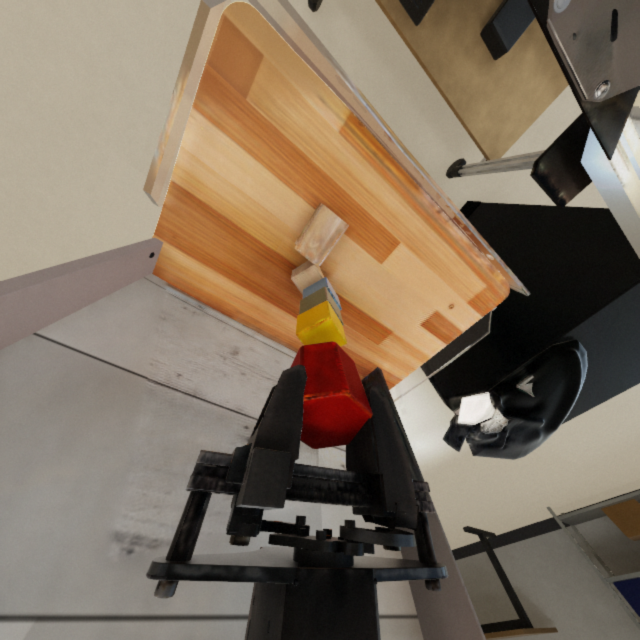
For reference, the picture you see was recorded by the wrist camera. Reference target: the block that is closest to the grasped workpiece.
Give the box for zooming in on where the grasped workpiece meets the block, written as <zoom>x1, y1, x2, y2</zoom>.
<zoom>230, 300, 420, 490</zoom>
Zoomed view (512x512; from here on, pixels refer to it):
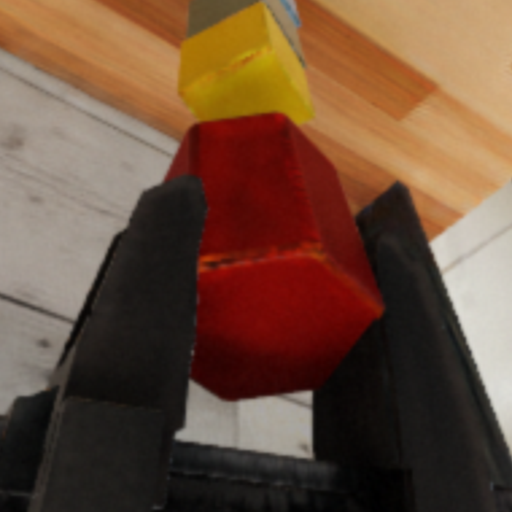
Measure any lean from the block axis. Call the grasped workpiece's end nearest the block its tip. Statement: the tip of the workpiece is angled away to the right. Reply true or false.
false
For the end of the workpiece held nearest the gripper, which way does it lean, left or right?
right
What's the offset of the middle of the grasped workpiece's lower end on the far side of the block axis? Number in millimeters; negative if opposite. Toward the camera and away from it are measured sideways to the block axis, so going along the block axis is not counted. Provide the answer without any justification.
+2
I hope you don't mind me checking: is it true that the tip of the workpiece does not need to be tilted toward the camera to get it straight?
No
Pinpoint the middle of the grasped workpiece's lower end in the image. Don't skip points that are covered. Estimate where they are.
(246, 180)
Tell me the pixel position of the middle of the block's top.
(247, 107)
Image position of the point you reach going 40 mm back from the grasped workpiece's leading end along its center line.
(266, 330)
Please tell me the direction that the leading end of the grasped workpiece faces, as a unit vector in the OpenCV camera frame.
[-0.08, -0.46, 0.88]
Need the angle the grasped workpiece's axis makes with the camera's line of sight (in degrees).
41°
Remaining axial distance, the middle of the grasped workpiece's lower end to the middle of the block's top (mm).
26 mm
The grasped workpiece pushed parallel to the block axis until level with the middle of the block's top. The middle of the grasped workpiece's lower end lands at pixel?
(241, 113)
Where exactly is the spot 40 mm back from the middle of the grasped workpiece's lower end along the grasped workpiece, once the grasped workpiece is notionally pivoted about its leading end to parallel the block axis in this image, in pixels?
(259, 339)
